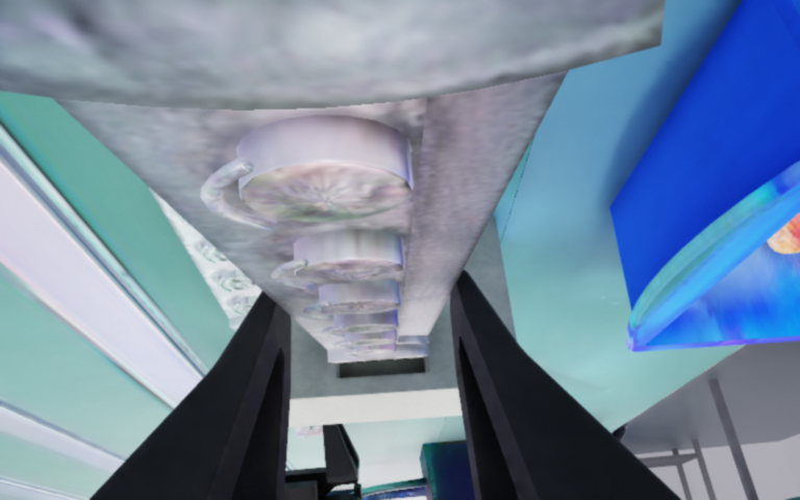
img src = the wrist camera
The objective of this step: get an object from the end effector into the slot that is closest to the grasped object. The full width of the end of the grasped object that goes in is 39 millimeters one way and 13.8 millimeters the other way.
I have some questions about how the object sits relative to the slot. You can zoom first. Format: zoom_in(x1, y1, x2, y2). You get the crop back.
zoom_in(110, 0, 600, 490)
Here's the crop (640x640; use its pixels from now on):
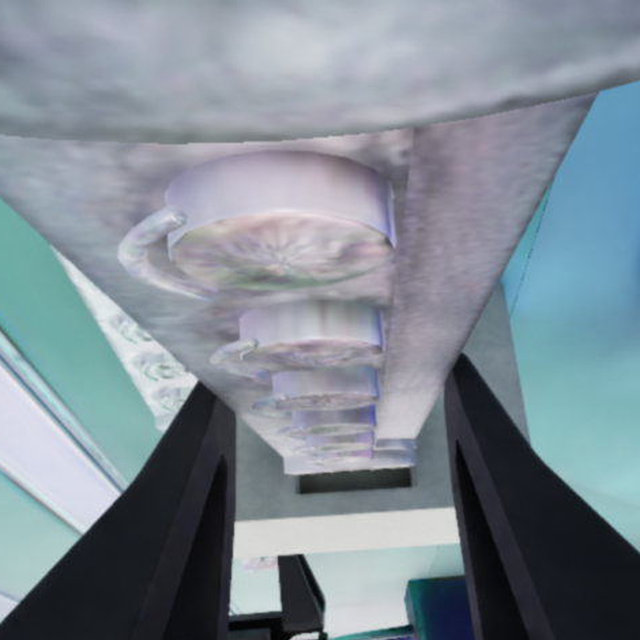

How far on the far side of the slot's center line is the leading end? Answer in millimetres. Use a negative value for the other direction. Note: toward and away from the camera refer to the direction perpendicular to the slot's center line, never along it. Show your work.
Leading end at (349, 448), slot at (355, 469)
Gap along the axis ≈ 19.3 mm
Pushed straight in, it lands at (350, 468)
Its miss has a component of 0.5 px further from the camera
Scale that way ≈ 2.95 px/mm
Offset = 0.5 / 2.95 = 0.2 mm
Answer: 0.2

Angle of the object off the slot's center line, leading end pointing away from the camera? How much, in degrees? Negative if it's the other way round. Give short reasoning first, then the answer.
Leading end at (349, 448)
50 mm back along its center line: (345, 426)
If it were straight, that would be at (347, 378)
The difference has a component of 45.6 px nearer to the camera
At about 3.74 px/mm, that's 45.6 / 3.74 = 12.2 mm
Its back end leans asin(12.2 / 50) = 14° that way, so its leading end points further from the camera
Answer: 14

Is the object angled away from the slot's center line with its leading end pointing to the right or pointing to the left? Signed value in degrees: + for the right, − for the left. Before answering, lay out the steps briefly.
Leading end at (349, 448)
50 mm back along its center line: (345, 426)
If it were straight, that would be at (347, 378)
The difference has a component of 3.0 px to the left
At about 4.06 px/mm, that's 3.0 / 4.06 = 0.7 mm
Its back end leans asin(0.7 / 50) = 1° that way, so its leading end points to the right
Answer: 1
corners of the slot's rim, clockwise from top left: (294, 451), (414, 444), (418, 486), (295, 494)
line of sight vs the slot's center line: 19°
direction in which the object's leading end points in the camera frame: [-0.01, 0.25, 0.97]
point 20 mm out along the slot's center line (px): (355, 447)
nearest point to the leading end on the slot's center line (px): (355, 448)
